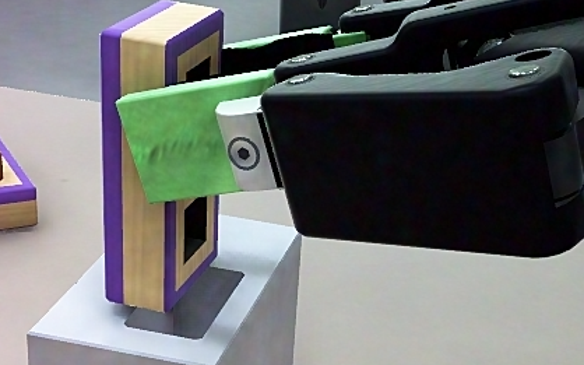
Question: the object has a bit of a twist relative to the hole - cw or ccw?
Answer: cw
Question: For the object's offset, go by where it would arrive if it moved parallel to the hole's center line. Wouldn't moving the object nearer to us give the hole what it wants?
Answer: Yes
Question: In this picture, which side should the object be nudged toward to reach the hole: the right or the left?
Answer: It should be nudged toward the right.
